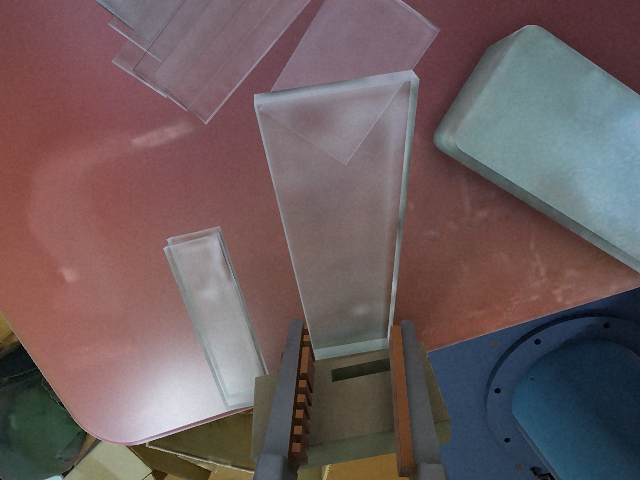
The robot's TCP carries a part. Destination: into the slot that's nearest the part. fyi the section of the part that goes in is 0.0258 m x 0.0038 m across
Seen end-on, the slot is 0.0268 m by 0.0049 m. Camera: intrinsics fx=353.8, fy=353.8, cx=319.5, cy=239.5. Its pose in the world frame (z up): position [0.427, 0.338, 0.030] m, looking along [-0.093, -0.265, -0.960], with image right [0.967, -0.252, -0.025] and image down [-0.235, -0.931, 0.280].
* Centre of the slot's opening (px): (366, 368)
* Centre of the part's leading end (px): (351, 348)
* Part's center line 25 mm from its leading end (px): (348, 309)
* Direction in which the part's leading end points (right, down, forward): [0.10, 0.68, 0.73]
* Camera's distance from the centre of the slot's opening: 14.0 cm
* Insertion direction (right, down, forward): [0.24, 0.72, 0.65]
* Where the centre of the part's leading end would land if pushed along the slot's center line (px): (359, 370)
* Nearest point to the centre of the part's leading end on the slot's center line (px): (359, 347)

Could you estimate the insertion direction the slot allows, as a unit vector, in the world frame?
[0.00, -0.90, -0.43]

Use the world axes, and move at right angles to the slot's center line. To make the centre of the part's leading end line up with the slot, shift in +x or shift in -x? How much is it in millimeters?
+x, 2.7 mm

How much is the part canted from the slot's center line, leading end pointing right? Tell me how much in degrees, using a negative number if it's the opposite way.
-7

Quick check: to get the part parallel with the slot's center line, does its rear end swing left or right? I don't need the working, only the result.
Left

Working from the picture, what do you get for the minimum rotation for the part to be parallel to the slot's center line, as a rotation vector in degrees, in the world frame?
[-6, -3, 7]

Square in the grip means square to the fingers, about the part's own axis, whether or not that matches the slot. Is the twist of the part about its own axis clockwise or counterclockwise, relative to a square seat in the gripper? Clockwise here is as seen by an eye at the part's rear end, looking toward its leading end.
Counterclockwise

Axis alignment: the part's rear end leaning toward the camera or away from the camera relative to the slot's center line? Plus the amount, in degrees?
Toward, 7°

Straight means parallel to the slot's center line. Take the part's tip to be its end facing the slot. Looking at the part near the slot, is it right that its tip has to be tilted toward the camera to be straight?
Yes

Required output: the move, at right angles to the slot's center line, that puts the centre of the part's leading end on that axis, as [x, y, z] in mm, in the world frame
[2.7, 0.0, 0.0]
